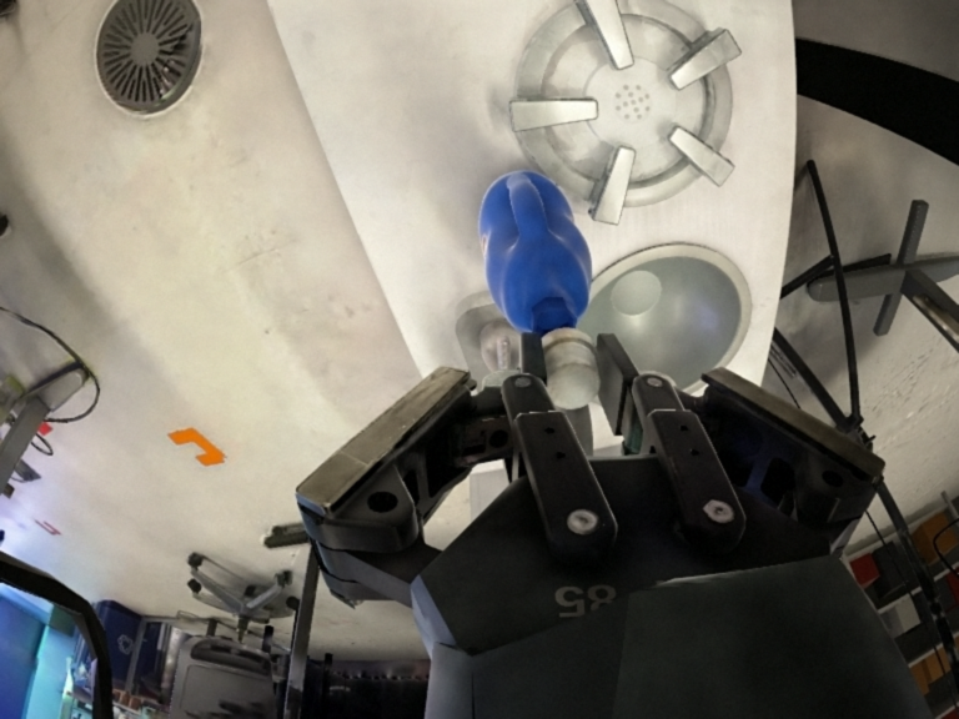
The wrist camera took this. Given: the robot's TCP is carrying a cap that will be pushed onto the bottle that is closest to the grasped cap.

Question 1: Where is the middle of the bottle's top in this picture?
(555, 326)

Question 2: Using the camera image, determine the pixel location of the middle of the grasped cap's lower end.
(564, 356)

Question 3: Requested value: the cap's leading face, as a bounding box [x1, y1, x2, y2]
[533, 327, 596, 384]

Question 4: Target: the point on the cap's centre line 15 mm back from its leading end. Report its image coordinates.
(569, 374)

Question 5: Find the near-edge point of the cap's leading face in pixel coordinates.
(556, 328)

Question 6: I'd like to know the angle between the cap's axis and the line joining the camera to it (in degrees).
27

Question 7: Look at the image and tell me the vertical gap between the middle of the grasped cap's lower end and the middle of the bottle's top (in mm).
20

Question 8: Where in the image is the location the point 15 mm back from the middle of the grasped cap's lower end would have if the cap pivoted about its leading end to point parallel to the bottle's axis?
(572, 382)

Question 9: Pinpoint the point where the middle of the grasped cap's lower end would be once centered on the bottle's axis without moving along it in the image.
(563, 355)

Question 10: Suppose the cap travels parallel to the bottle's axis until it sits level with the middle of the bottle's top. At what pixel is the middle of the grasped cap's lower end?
(556, 326)

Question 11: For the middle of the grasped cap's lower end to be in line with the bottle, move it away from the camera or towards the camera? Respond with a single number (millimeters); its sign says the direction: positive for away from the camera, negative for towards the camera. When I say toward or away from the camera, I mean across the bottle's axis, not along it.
0

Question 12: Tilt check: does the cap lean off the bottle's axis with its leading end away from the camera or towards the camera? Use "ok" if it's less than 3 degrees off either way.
away
